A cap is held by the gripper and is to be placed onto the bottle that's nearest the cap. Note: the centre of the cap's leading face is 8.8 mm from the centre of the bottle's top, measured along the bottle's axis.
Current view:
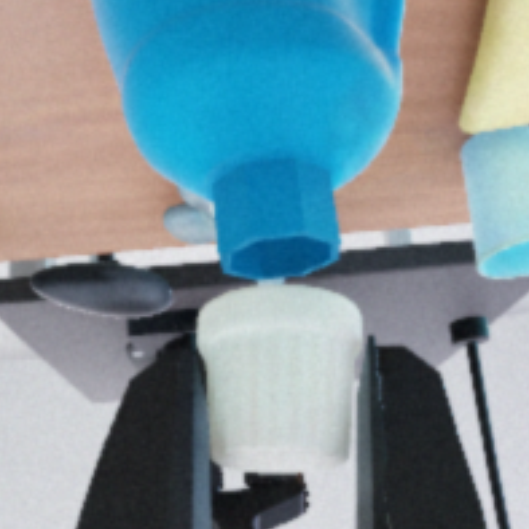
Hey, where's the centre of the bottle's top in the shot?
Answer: (280, 258)

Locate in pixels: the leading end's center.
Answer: (279, 316)

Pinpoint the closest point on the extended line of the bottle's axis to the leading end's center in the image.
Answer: (286, 310)

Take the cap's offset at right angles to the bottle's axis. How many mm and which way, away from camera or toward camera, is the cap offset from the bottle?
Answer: 3 mm away from the camera.

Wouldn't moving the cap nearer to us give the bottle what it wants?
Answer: Yes

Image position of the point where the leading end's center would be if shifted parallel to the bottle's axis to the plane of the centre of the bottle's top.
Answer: (273, 264)

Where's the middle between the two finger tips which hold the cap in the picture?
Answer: (280, 394)

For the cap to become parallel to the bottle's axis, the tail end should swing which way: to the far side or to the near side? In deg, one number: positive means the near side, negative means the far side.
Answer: -6

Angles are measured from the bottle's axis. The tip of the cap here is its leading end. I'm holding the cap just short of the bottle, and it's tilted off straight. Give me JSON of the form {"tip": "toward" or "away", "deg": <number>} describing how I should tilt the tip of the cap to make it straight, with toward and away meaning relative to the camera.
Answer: {"tip": "toward", "deg": 6}

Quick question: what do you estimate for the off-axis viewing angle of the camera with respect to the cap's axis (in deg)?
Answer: 68°

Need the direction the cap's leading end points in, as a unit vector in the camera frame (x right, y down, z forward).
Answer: [0.01, -0.89, 0.46]

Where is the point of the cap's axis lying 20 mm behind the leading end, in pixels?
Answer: (280, 439)
